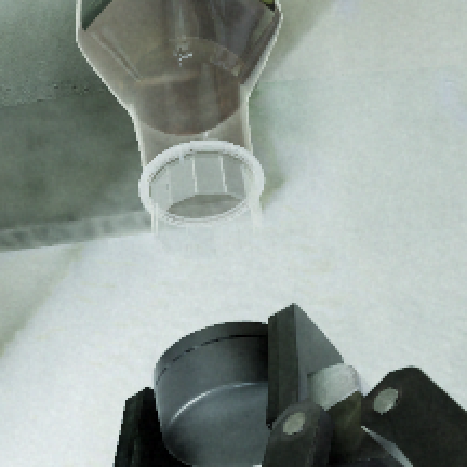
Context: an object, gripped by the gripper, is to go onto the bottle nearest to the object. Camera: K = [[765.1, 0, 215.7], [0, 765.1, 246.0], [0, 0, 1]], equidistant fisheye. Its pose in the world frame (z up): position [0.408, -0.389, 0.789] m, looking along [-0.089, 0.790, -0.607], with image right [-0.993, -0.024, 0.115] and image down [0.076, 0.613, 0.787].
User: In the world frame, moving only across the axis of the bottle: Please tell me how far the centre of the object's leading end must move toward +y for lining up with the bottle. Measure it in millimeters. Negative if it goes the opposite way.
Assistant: 11.1
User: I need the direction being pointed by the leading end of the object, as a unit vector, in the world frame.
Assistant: [0.05, 0.11, -0.99]
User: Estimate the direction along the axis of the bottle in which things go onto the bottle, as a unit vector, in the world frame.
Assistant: [0.00, 0.00, -1.00]
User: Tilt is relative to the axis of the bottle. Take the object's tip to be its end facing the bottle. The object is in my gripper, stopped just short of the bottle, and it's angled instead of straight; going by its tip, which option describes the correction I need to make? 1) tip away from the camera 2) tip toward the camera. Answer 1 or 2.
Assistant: 2
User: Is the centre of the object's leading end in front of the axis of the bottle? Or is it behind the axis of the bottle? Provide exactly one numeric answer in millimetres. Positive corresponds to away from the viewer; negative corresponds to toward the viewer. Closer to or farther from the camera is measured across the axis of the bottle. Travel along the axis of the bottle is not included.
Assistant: -11.1
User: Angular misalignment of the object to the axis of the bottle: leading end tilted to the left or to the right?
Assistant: left
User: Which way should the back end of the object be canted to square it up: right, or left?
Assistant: It should be canted left.
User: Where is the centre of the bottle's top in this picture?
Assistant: (207, 227)
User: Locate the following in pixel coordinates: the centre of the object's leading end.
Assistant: (228, 370)
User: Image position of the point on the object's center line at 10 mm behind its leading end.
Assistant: (236, 403)
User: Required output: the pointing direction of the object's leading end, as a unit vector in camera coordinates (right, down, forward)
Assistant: [-0.17, -0.71, 0.69]
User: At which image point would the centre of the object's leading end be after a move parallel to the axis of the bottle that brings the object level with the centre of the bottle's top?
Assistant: (205, 203)
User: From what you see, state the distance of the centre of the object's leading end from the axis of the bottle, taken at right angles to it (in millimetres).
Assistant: 11.1
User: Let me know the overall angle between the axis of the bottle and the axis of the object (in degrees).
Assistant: 7.1
